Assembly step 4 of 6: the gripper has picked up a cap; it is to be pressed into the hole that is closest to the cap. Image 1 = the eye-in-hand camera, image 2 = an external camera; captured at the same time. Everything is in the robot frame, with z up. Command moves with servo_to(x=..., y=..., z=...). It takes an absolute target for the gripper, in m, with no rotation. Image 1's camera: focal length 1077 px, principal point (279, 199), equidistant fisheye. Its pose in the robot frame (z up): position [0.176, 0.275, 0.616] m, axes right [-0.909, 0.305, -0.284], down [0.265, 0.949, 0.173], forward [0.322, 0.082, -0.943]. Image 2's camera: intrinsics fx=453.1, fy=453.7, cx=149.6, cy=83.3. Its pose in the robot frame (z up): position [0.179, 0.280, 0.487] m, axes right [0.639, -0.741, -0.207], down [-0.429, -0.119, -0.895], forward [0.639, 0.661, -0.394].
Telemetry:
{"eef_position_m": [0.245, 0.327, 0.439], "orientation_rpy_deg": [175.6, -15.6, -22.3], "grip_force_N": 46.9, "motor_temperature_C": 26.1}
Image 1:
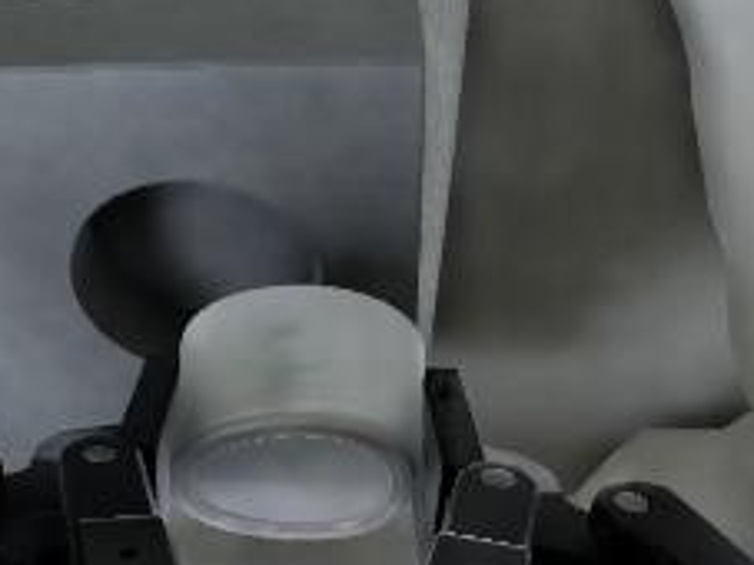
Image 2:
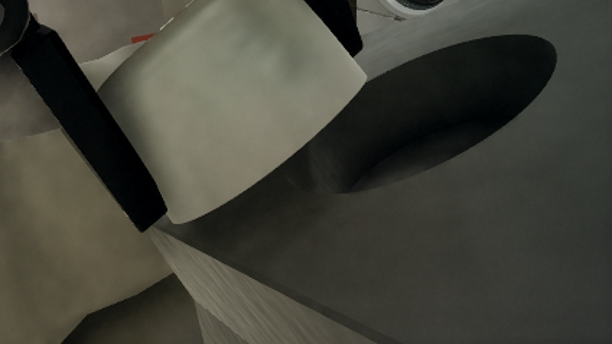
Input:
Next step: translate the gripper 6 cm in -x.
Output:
servo_to(x=0.185, y=0.327, z=0.439)
